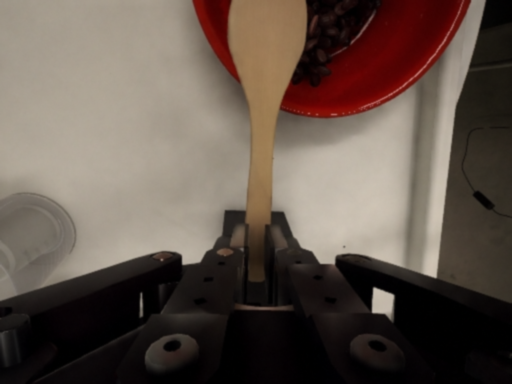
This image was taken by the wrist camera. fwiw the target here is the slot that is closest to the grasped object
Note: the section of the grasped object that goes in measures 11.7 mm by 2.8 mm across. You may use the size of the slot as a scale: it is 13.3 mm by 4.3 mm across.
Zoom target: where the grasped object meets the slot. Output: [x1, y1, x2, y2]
[200, 190, 330, 320]
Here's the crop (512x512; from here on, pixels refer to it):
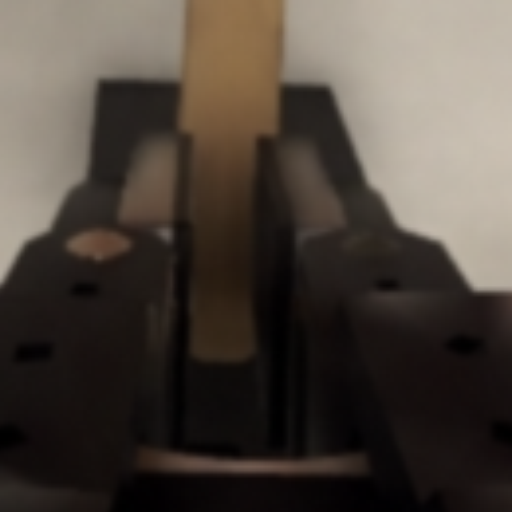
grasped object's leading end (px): (220, 359)
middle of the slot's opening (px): (188, 454)
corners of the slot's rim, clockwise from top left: (134, 443), (240, 443), (243, 467), (134, 467)
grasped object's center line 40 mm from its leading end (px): (234, 56)
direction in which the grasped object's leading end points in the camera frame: [-0.04, 0.95, 0.29]
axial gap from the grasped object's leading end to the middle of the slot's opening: 11 mm
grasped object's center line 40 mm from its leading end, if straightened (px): (238, 59)
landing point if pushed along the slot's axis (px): (215, 431)
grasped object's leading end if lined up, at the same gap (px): (192, 381)

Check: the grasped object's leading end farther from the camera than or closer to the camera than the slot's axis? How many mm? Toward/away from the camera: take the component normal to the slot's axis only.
farther, 5 mm

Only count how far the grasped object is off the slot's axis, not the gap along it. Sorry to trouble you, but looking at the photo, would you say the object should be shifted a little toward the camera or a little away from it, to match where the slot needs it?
toward

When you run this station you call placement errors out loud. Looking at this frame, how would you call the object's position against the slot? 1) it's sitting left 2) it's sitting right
2

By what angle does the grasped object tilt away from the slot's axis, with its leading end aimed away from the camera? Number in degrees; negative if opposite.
-1

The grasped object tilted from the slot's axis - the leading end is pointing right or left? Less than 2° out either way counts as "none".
none
